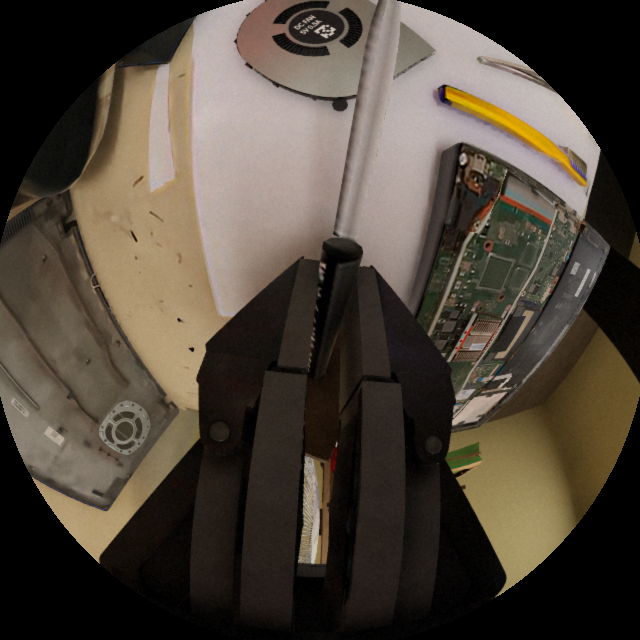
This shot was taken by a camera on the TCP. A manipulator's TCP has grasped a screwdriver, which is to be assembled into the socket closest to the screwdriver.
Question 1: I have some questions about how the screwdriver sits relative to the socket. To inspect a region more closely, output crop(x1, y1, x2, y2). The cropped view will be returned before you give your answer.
crop(270, 310, 370, 410)
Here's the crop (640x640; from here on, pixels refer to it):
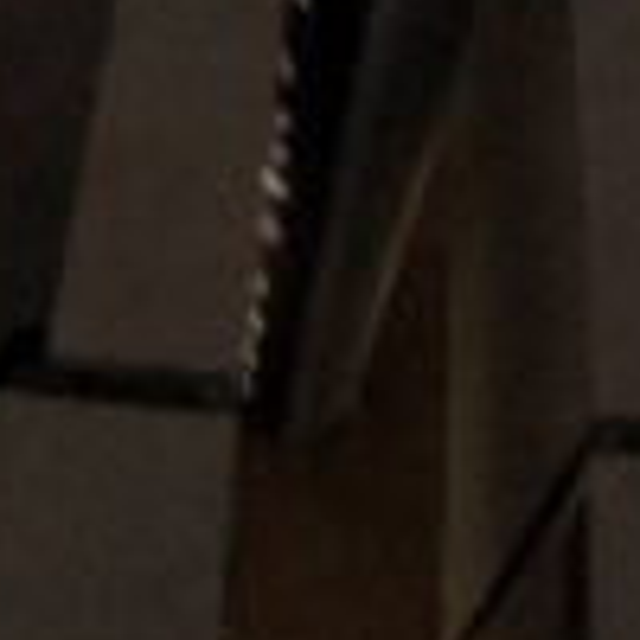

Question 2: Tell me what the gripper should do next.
It's lined up and straight, so push it straight in.

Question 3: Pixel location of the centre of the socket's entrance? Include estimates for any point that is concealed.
(293, 379)

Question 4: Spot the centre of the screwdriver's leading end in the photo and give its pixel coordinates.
(289, 379)

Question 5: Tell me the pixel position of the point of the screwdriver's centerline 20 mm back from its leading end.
(318, 246)

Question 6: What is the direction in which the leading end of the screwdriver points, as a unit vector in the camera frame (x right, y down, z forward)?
[-0.11, 0.62, 0.78]

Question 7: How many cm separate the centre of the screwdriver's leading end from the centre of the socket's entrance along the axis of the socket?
0.07 cm

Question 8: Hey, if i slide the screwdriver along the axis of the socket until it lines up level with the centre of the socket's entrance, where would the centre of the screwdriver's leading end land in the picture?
(289, 382)

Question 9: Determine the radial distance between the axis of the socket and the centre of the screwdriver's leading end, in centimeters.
0.05 cm
